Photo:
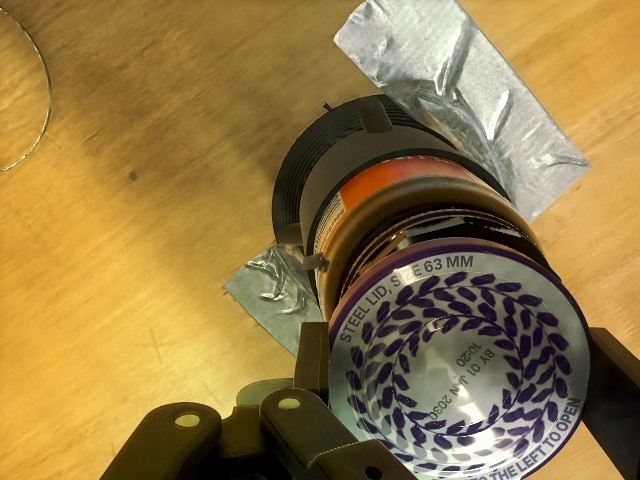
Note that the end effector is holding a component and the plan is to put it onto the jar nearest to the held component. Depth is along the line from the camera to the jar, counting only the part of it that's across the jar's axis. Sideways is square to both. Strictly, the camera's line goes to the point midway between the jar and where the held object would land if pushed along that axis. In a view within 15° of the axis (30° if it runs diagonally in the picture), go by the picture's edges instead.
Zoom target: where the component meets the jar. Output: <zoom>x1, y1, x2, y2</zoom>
<zoom>260, 100, 640, 480</zoom>
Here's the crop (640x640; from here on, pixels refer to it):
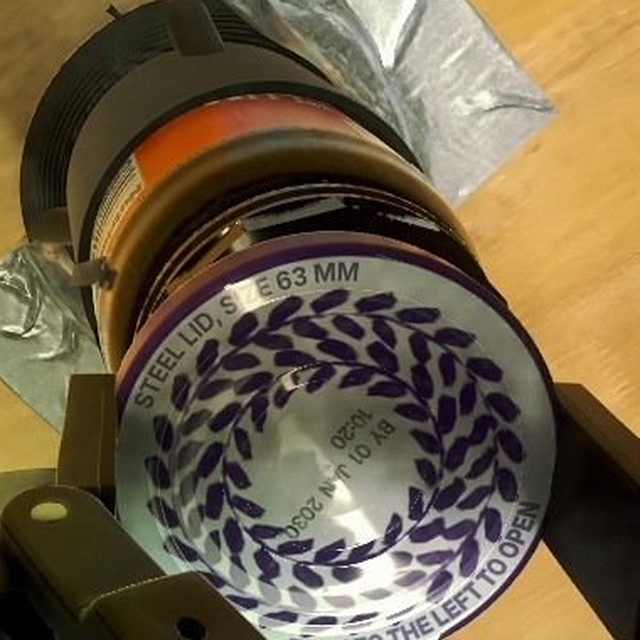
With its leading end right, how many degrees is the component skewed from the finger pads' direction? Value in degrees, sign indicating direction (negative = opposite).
-0.8
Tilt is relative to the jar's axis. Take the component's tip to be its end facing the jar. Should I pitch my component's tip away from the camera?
No.
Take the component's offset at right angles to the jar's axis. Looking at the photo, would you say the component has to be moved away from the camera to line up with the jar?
No
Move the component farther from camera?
No
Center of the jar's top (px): [332, 392]
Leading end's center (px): [320, 440]
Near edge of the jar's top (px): [247, 233]
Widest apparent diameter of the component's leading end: 437 px
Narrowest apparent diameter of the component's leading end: 398 px
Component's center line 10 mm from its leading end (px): [335, 470]
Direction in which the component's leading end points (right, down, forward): [-0.01, -0.23, 0.97]
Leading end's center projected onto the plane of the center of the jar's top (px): [311, 421]
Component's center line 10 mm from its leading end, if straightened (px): [337, 474]
